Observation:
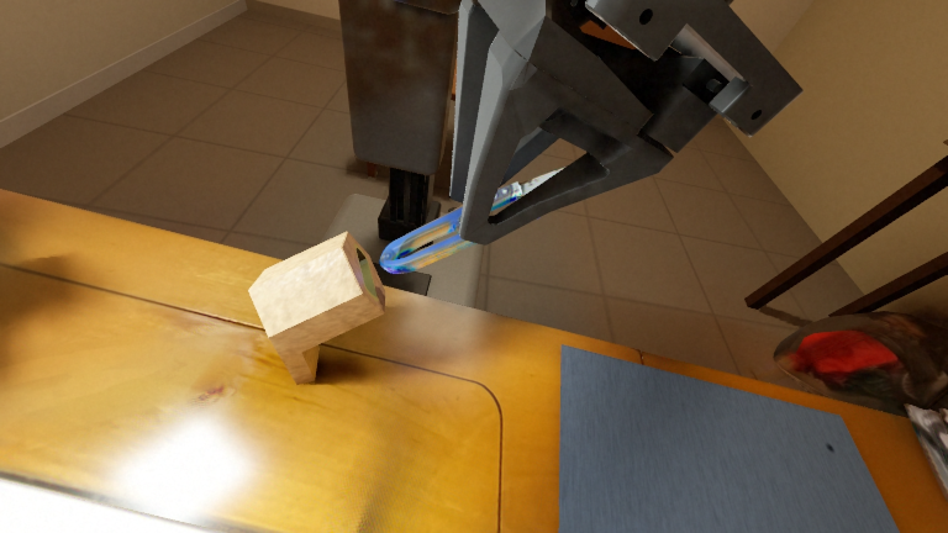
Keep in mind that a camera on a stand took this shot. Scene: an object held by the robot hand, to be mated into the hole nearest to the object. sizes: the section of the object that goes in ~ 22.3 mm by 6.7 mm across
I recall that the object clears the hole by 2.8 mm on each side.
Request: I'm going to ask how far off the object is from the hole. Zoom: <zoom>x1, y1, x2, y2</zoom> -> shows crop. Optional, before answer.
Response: <zoom>350, 140, 600, 390</zoom>
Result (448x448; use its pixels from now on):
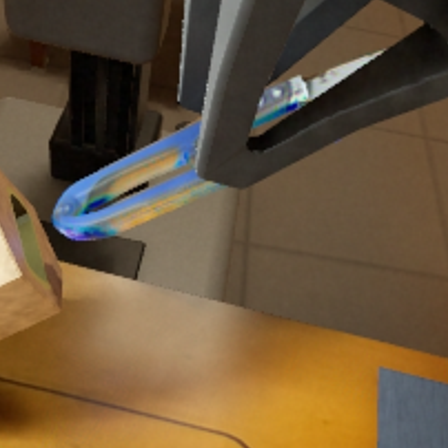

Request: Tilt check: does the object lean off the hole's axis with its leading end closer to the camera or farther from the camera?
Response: Farther

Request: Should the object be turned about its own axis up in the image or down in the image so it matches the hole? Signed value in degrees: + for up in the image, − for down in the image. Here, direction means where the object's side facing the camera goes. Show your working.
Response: Across its leading end, its midline runs from (49, 217) to (62, 230)
Matched to the hole, that would run from (49, 219) to (62, 229)
So it's rolled about 9° up in the image
Answer: -9

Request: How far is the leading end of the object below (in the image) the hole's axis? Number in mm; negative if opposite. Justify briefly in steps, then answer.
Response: Leading end at (56, 224), hole at (28, 237)
Gap along the axis ≈ 8.5 mm
Pushed straight in, it lands at (28, 237)
Its miss has a component of 0.3 px down in the image
Scale that way ≈ 3.59 px/mm
Offset = 0.3 / 3.59 = 0.1 mm
Answer: 0.1

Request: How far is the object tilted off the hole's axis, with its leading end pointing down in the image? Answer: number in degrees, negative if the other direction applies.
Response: 0
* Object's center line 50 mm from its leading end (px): (217, 150)
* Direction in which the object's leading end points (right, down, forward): [-0.90, 0.39, 0.17]
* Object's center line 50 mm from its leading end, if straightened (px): (218, 149)
